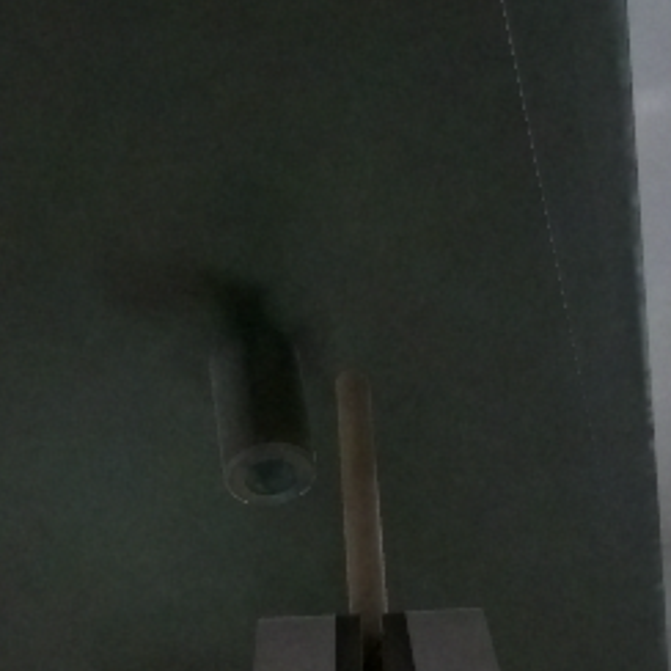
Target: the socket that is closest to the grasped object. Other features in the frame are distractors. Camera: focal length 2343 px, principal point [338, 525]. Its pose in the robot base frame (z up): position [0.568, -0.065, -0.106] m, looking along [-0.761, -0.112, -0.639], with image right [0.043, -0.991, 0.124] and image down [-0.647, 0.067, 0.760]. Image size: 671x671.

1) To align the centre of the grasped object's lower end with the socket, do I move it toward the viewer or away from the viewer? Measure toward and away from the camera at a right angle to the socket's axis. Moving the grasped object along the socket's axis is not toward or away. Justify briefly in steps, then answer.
Leading end at [352, 380], socket at [271, 477]
Gap along the axis ≈ 9.8 mm
Pushed straight in, it lands at [336, 289]
Its miss has a component of 175.4 px toward the viewer
Scale that way ≈ 8.42 px/mm
Offset = 175.4 / 8.42 = 20.8 mm
So: Away

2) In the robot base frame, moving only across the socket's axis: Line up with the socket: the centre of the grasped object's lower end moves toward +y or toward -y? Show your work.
Move to the right ≈ -7.6 mm, along [0.14, -0.99, 0.00]
Move away from the viewer ≈ 20.8 mm, along [-0.99, -0.14, 0.00]
y: -7.6 × -0.99 + 20.8 × -0.14 = 4.6 mm
So: +y

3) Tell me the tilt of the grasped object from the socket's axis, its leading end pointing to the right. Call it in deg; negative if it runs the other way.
4

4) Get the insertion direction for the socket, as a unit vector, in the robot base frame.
[0.00, 0.00, -1.00]

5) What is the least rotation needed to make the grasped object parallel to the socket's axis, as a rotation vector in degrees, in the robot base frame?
[5, -9, 0]

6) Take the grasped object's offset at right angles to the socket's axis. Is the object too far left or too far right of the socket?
right

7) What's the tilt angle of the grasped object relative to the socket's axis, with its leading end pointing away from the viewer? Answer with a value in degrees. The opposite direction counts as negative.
10

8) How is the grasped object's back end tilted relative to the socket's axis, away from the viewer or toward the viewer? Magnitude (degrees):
10° toward

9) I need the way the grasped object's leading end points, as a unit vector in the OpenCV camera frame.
[-0.04, -0.65, 0.76]

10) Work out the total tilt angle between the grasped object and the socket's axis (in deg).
10
